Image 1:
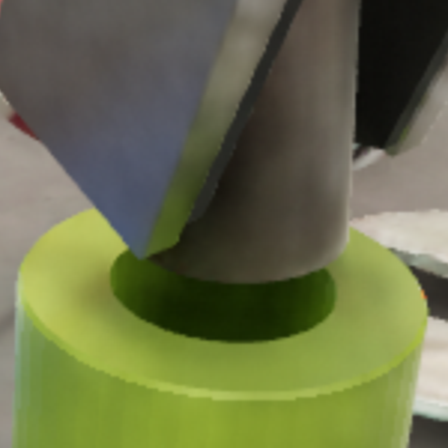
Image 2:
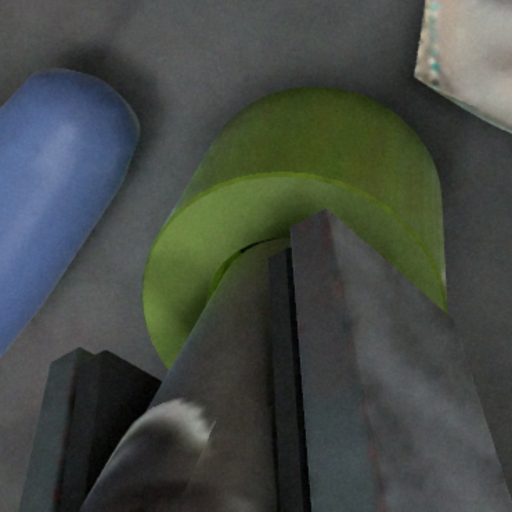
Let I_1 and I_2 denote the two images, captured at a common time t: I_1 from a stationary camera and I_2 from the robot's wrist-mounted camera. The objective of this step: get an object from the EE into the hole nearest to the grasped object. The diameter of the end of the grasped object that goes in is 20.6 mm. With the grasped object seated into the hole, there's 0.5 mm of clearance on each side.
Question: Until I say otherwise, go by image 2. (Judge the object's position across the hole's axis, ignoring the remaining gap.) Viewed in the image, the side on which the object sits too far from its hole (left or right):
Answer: Right
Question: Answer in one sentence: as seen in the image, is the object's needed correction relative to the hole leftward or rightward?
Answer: Its needed correction is leftward.
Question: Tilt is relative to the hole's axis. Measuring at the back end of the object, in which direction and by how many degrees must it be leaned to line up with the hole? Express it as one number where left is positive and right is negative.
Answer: -5°
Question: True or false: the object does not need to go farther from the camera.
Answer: False
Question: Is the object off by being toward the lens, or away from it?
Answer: Toward the lens, 3.0 mm.
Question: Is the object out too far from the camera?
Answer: No
